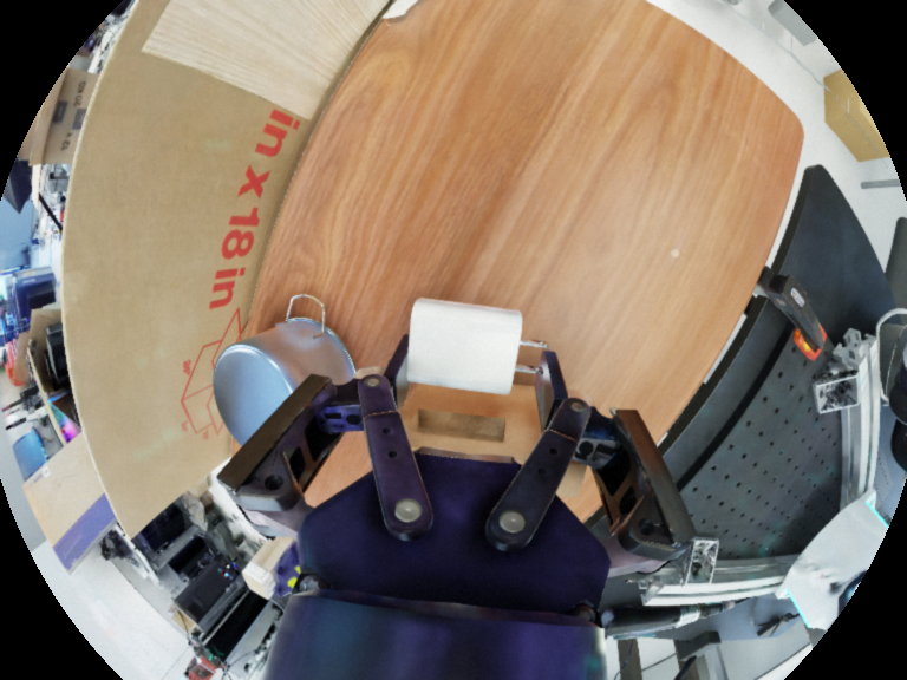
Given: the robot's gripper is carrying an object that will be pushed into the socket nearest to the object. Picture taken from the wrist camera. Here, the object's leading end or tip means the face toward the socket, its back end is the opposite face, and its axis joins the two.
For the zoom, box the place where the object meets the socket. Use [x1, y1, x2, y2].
[340, 310, 550, 520]
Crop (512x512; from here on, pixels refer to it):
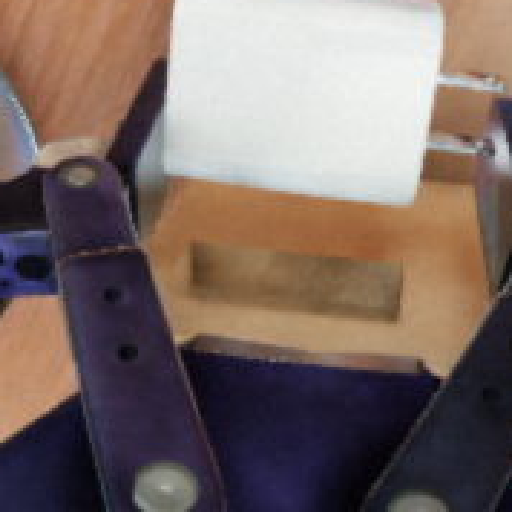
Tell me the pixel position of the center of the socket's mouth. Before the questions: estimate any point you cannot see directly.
(286, 280)
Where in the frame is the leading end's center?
(288, 181)
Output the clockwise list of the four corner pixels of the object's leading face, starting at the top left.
(179, 151), (403, 181), (409, 214), (162, 180)
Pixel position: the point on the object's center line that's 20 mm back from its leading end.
(301, 84)
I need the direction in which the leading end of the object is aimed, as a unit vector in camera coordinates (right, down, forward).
[-0.11, 0.96, 0.27]
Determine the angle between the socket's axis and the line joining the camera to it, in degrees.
60°
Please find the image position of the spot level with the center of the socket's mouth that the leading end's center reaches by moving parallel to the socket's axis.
(285, 284)
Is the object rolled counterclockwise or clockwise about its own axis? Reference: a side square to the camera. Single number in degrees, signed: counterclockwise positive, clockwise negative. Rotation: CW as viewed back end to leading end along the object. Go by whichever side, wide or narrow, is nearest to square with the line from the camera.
-1
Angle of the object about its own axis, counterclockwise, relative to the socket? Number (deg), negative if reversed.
6
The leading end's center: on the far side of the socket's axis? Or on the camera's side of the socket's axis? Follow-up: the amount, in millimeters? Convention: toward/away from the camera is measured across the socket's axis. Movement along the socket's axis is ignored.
camera's side, 2 mm
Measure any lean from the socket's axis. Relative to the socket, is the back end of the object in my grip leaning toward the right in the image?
Yes
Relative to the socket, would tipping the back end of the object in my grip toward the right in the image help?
No
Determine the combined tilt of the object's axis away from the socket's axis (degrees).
5°
